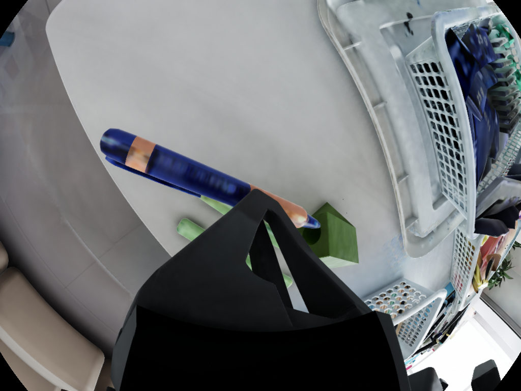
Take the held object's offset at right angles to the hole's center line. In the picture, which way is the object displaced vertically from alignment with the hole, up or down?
Up
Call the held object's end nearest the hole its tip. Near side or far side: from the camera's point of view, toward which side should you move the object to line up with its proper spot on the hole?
Far side
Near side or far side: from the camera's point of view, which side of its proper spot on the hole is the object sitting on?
Near side
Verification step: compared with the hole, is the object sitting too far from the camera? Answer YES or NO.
NO
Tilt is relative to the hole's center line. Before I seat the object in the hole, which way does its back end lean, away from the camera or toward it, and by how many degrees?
Away from the camera, by 6 degrees.
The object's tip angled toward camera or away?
toward
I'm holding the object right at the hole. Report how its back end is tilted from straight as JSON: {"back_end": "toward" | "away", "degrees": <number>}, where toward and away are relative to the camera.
{"back_end": "away", "degrees": 6}
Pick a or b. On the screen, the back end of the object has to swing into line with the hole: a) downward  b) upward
b
